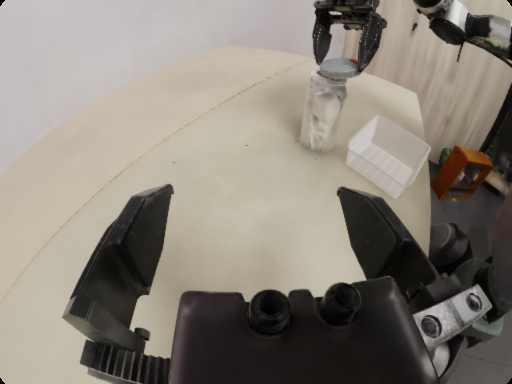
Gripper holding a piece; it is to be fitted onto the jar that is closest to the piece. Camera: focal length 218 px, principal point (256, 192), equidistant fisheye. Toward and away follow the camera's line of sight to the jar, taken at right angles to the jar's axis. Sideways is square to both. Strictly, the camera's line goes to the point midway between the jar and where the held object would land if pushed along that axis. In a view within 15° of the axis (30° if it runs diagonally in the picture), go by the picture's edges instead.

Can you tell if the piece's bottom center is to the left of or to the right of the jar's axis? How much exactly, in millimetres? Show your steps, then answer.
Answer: Bottom at (341, 70), jar at (329, 74)
Gap along the axis ≈ 10.5 mm
Pushed straight on, it lands at (339, 78)
Its miss has a component of 10.7 px right
Scale that way ≈ 0.82 px/mm
Offset = 10.7 / 0.82 = 13.0 mm
Final answer: right, 13.0 mm
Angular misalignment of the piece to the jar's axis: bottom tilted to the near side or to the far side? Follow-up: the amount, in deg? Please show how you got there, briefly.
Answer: If it were straight, the piece would be seen about 76° from end-on
It's seen about 68° from end-on
Its back end leans 76 - 68 = 8° to the near side, so its bottom points to the far side
Final answer: far side, 8 degrees
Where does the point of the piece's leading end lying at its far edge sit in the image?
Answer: (341, 63)
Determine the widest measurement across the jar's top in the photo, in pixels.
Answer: 35 px
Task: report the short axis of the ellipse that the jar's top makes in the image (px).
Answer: 9 px
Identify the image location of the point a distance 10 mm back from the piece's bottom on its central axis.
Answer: (340, 63)
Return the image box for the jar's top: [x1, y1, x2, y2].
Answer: [312, 69, 346, 80]
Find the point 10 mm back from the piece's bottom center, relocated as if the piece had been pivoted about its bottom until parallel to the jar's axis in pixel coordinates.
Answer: (342, 63)
